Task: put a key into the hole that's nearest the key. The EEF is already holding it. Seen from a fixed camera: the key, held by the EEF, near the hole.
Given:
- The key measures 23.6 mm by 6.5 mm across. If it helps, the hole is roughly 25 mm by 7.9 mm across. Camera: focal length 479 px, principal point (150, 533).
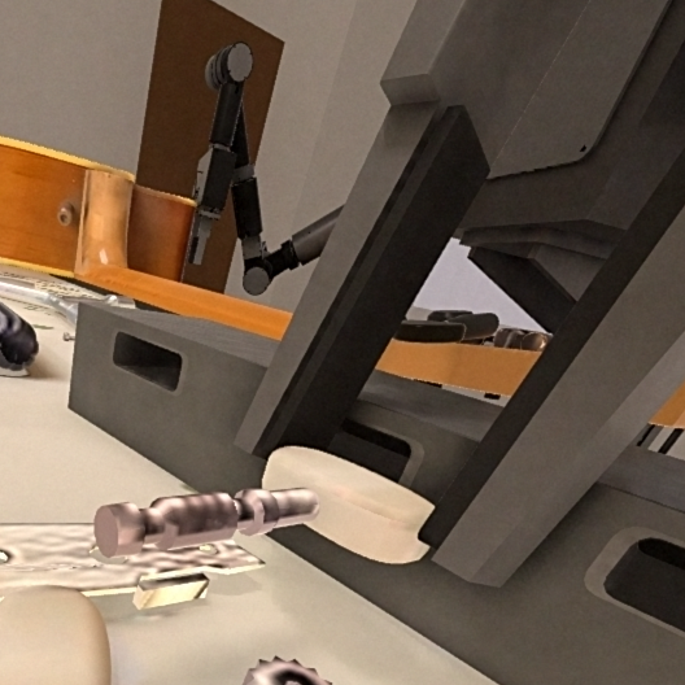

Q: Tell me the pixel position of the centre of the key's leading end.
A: (372, 494)
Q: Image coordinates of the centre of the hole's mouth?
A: (331, 439)
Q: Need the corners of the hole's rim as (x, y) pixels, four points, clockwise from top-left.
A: (279, 392), (416, 444), (392, 495), (265, 435)
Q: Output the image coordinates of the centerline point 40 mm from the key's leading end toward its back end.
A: (123, 529)
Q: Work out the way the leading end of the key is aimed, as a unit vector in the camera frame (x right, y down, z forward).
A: [0.84, -0.13, 0.53]
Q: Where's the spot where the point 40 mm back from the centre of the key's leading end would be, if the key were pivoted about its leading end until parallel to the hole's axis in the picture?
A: (149, 551)
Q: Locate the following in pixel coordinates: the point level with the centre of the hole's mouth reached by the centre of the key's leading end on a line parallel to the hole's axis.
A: (396, 488)
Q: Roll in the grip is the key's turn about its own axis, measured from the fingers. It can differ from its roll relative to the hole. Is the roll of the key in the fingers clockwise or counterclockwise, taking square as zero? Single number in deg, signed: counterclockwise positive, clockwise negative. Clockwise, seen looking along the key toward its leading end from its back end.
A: 1.6
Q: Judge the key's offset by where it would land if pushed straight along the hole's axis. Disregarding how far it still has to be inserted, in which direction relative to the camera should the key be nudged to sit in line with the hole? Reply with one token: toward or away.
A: away
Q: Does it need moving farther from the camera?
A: Yes.
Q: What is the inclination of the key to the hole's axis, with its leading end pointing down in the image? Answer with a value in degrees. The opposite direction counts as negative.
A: 3.1
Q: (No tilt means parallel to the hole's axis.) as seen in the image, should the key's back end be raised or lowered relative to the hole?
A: it should be lowered.
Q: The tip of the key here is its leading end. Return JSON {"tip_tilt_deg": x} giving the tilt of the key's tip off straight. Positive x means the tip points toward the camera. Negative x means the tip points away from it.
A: {"tip_tilt_deg": 5.4}
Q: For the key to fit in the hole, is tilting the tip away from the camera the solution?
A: Yes
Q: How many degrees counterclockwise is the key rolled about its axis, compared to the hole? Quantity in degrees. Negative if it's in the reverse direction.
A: 1.0
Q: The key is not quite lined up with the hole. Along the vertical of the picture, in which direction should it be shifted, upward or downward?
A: Upward
